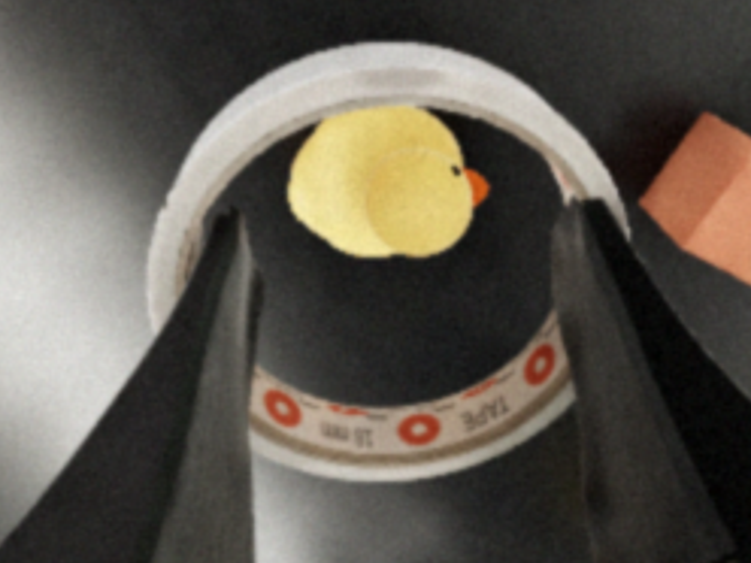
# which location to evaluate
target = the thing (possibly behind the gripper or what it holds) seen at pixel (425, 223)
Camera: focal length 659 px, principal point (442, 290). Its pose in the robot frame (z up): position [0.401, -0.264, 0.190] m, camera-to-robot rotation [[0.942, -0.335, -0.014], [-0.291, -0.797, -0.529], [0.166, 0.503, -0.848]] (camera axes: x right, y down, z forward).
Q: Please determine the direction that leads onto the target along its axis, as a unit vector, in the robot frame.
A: [0.00, 0.00, -1.00]
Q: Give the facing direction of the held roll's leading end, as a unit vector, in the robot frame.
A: [0.01, 0.01, -1.00]
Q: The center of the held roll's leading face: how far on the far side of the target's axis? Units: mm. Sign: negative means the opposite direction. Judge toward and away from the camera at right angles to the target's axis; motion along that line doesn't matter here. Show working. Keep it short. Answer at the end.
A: Leading end at (394, 265), target at (425, 223)
Gap along the axis ≈ 25.3 mm
Pushed straight on, it lands at (383, 216)
Its miss has a component of 18.1 px toward the camera
Scale that way ≈ 3.73 px/mm
Offset = 18.1 / 3.73 = 4.9 mm
Answer: -4.9
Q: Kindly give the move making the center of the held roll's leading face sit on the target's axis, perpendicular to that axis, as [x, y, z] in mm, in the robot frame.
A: [9.0, -5.5, 0.0]
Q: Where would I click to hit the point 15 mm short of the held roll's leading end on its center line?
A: (401, 303)
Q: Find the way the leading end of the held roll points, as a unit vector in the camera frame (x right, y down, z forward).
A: [-0.16, -0.51, 0.84]
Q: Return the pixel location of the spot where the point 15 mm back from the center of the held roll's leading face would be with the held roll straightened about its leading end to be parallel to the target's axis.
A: (402, 302)
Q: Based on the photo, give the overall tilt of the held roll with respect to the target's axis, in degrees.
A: 1°
